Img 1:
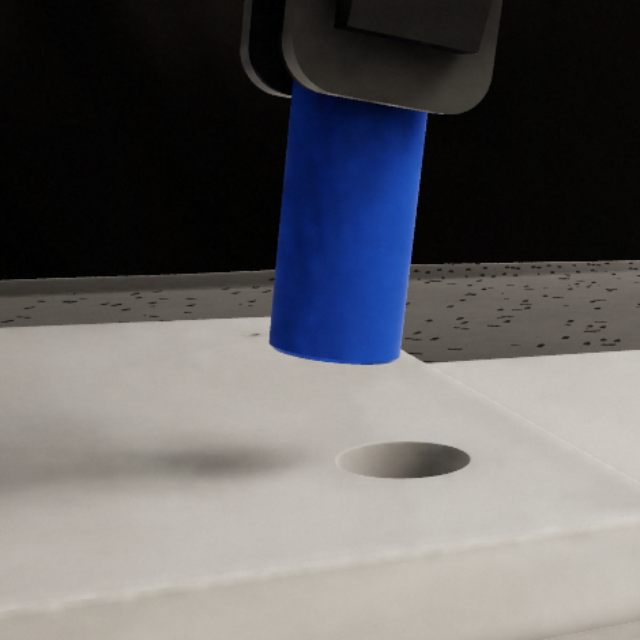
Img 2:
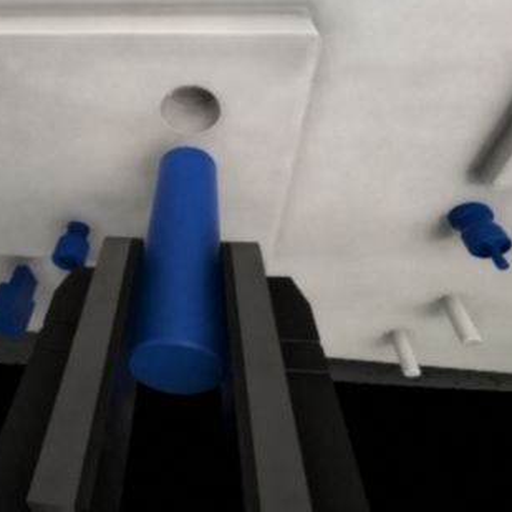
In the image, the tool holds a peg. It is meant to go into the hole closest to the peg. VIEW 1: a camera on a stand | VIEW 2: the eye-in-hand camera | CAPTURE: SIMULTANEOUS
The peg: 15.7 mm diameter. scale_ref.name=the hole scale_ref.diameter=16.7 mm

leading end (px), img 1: [334, 352]
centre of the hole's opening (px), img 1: [403, 458]
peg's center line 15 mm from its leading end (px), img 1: [347, 230]
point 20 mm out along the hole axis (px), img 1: [403, 304]
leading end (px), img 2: [187, 169]
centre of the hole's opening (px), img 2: [189, 111]
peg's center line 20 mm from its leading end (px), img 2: [184, 226]
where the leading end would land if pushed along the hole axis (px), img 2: [189, 134]
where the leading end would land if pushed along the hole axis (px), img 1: [336, 464]
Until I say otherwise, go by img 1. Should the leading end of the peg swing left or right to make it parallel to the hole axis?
right
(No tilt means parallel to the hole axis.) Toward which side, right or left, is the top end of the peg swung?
right
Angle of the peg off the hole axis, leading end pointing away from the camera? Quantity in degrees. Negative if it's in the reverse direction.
-2
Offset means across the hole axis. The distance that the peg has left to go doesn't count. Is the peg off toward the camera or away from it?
toward
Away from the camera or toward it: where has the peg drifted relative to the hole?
Toward it
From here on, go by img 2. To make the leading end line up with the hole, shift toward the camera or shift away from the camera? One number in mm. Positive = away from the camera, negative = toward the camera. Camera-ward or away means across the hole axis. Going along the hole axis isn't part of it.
-8.7
